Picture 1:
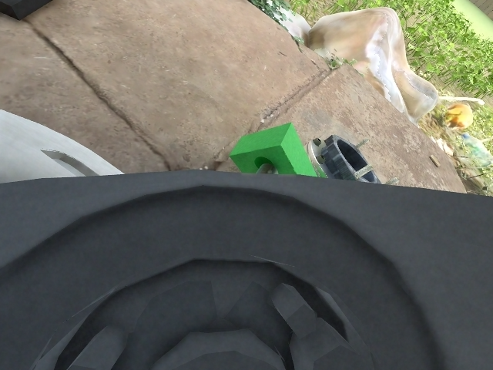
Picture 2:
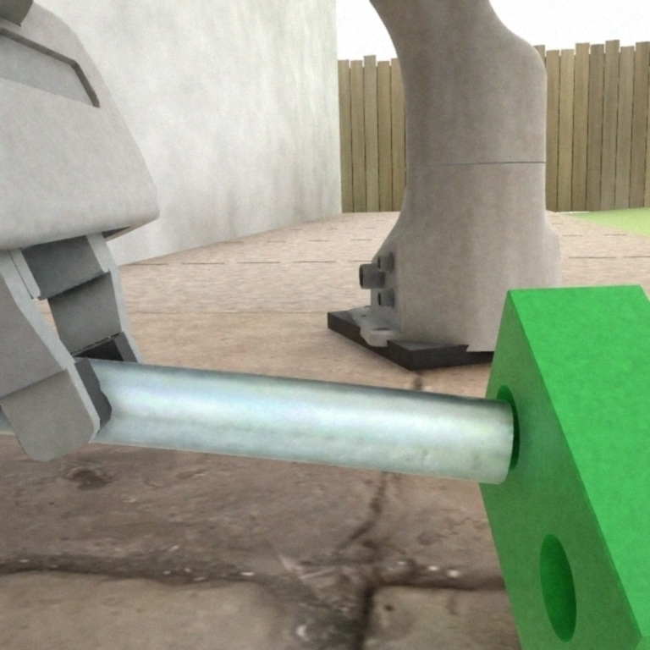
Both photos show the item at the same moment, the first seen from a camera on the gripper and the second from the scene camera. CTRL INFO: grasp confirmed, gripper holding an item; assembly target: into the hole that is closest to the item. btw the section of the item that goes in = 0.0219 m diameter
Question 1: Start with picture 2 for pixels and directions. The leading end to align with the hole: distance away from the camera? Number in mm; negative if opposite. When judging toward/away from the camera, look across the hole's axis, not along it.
7.8
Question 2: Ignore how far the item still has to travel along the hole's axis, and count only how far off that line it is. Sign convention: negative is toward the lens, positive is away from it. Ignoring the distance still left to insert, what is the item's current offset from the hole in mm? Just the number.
-7.8
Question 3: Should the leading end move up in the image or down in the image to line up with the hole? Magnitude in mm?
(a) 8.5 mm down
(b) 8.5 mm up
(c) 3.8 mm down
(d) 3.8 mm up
d
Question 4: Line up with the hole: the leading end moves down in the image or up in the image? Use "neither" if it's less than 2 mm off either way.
up
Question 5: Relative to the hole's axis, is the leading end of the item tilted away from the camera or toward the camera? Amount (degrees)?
toward, 2.6 deg
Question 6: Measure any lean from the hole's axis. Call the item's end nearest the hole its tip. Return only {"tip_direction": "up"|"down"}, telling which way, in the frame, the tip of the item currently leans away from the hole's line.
{"tip_direction": "down"}
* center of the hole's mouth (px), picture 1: (264, 164)
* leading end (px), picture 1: (269, 171)
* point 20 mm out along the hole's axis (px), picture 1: (257, 178)
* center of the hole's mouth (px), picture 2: (506, 427)
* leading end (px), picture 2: (504, 442)
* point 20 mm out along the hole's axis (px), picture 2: (433, 431)
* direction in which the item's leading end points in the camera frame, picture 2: [1.00, 0.10, -0.01]
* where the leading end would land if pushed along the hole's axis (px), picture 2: (516, 441)
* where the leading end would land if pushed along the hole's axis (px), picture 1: (270, 169)
